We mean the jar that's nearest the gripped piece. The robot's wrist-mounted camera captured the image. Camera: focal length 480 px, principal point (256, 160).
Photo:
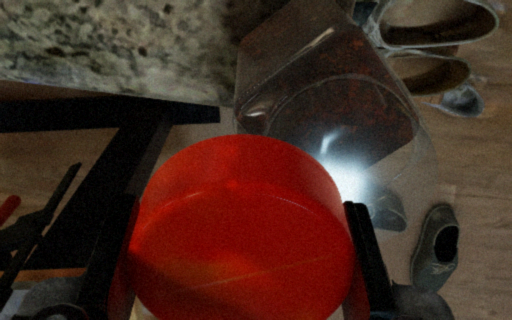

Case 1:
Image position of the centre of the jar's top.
(351, 182)
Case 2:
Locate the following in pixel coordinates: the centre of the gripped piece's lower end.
(241, 219)
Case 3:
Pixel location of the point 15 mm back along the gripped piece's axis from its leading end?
(240, 257)
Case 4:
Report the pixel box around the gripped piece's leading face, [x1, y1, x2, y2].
[141, 132, 342, 288]
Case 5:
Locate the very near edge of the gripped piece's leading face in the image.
(221, 132)
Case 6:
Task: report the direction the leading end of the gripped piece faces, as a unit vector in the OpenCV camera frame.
[0.00, -0.54, 0.84]
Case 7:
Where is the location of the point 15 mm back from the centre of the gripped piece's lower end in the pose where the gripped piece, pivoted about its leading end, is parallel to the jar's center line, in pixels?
(240, 252)
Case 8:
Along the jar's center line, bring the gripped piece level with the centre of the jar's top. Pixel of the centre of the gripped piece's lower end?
(242, 197)
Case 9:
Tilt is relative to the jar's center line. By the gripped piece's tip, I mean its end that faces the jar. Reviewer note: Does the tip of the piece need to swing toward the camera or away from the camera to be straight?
The tip needs to swing 5° away from the camera.
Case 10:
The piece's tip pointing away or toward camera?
toward
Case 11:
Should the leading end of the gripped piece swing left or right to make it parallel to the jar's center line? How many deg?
Left, 1 deg
